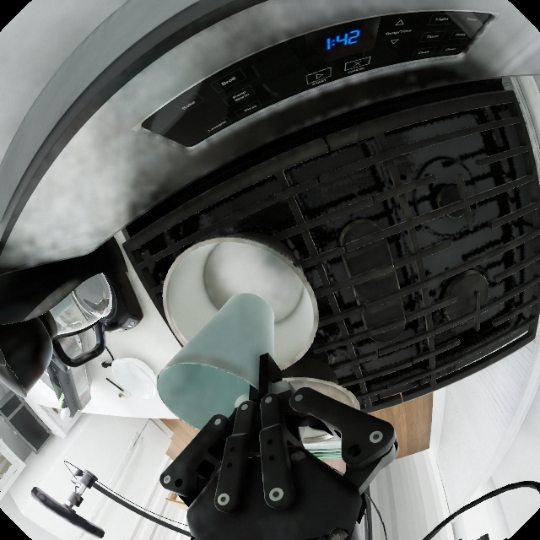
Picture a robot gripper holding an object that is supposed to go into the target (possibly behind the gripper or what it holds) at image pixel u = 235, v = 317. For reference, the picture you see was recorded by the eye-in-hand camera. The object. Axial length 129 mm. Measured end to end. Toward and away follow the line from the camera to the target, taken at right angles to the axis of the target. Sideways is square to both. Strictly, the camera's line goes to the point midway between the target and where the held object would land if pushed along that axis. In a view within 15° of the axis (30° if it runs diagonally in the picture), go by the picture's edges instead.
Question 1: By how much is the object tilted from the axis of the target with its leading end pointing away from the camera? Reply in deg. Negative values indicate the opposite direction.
-1

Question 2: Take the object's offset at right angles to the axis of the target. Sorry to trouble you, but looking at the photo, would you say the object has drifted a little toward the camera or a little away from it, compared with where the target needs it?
toward

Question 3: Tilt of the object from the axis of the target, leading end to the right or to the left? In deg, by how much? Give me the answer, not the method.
1 deg left

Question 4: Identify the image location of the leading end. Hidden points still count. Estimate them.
(249, 314)

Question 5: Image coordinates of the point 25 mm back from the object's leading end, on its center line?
(244, 326)

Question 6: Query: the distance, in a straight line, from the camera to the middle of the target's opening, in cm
28.8 cm

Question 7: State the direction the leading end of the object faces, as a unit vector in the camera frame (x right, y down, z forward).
[0.14, -0.37, 0.92]

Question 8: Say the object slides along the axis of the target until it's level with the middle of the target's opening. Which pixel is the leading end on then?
(249, 312)
